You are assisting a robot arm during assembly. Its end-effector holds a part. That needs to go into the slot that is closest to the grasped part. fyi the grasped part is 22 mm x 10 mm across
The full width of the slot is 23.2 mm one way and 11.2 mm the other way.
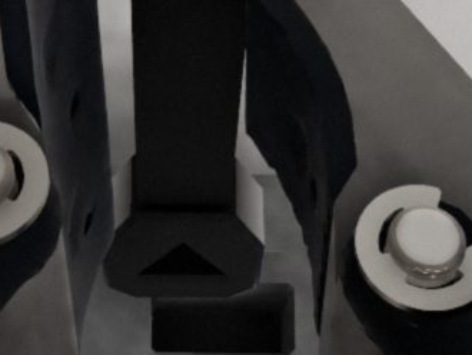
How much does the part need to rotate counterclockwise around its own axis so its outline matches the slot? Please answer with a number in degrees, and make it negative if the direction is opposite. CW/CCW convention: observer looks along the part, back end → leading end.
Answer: -1

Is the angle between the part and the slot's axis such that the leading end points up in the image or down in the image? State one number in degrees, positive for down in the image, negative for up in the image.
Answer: 11

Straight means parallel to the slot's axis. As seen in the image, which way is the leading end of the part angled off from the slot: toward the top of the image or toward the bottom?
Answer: bottom

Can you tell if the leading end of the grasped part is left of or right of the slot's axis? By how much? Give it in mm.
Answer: left, 7.2 mm

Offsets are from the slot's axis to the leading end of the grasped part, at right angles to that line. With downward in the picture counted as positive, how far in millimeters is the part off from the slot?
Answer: -3.3 mm

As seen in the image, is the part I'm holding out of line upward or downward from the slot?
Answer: upward

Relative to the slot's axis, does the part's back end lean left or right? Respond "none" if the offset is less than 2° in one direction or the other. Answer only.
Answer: none

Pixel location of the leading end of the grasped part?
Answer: (181, 266)

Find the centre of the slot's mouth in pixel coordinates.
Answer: (222, 317)

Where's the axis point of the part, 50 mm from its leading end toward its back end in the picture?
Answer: (186, 92)

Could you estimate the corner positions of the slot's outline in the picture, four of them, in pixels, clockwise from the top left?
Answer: (151, 280), (294, 283), (295, 354), (149, 352)

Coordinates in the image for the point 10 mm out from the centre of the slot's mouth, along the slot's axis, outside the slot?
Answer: (226, 305)

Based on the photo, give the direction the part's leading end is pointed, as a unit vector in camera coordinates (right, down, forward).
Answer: [-0.03, 0.60, 0.80]

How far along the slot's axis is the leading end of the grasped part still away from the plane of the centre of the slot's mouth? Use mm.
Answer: Hard to tell when looking along the axis: roughly 5 to 28 mm. A side view would help.

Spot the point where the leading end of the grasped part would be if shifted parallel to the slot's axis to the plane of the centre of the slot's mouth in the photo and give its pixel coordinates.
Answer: (178, 295)

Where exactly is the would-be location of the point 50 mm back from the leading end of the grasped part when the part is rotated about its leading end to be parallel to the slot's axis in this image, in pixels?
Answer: (189, 172)
